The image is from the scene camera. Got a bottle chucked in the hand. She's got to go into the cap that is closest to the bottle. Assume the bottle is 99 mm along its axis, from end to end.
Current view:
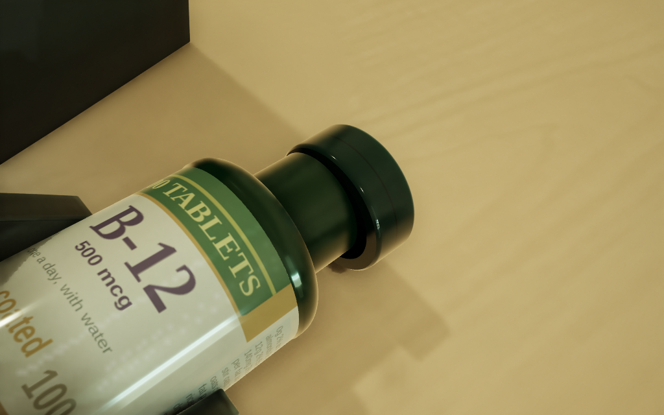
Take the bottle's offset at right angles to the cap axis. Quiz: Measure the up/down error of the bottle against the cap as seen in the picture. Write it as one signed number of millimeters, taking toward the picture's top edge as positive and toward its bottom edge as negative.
+3.0 mm
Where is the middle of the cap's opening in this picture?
(326, 210)
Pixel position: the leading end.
(317, 203)
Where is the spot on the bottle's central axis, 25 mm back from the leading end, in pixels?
(244, 249)
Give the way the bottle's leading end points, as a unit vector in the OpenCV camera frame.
[0.72, -0.47, 0.51]
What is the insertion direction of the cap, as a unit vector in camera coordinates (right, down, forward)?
[0.73, -0.47, 0.50]
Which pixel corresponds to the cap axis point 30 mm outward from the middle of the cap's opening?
(238, 267)
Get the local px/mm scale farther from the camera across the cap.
1.8
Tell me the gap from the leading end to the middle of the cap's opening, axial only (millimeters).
1.1
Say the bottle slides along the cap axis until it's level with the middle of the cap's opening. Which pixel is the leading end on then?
(320, 201)
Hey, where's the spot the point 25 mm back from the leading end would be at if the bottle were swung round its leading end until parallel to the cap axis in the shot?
(243, 249)
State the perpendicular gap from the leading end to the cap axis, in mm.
3.0
